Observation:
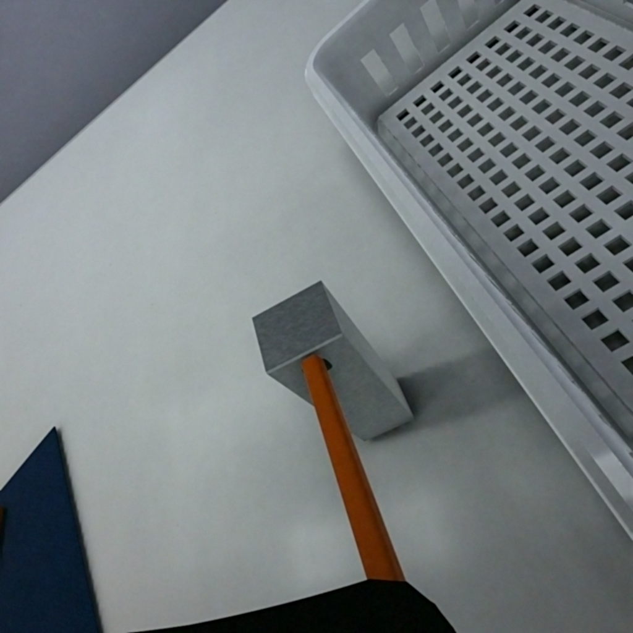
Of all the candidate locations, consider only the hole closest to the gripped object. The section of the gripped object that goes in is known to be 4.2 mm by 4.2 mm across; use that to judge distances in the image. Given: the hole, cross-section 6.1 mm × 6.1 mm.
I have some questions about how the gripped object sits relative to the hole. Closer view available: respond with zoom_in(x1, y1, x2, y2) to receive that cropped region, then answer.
zoom_in(190, 260, 420, 490)
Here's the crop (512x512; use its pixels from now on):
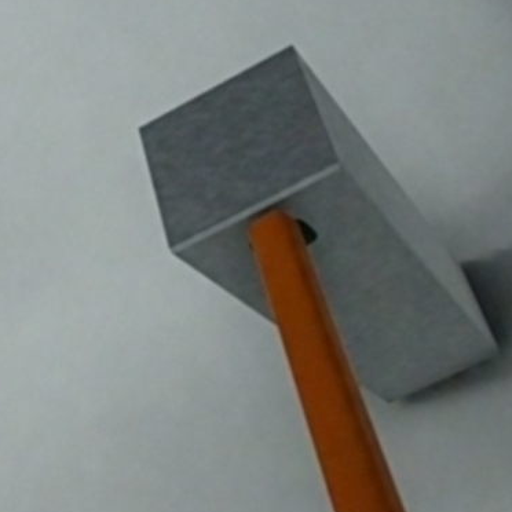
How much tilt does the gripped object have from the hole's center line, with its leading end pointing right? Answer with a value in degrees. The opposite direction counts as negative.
0
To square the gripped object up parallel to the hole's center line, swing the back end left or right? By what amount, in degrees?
0 degrees
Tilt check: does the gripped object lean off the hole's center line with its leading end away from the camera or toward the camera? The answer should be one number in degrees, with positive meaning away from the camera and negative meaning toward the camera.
+1
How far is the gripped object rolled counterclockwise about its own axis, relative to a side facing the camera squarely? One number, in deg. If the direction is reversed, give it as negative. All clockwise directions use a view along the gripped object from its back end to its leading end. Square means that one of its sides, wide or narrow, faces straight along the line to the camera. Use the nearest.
+23
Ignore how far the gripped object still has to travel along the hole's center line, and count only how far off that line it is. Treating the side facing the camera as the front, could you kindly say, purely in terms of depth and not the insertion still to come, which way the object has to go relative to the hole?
Toward the back
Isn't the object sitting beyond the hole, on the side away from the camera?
No
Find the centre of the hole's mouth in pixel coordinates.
[283, 240]
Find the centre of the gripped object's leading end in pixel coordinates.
[271, 222]
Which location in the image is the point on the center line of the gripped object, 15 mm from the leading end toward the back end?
[321, 370]
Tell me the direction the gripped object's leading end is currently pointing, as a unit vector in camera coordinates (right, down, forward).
[-0.29, -0.76, 0.59]
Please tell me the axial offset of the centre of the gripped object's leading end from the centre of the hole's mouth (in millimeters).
1.2
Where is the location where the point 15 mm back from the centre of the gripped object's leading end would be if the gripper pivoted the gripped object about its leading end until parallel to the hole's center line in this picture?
[321, 371]
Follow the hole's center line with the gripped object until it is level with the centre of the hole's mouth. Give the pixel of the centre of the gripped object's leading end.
[267, 211]
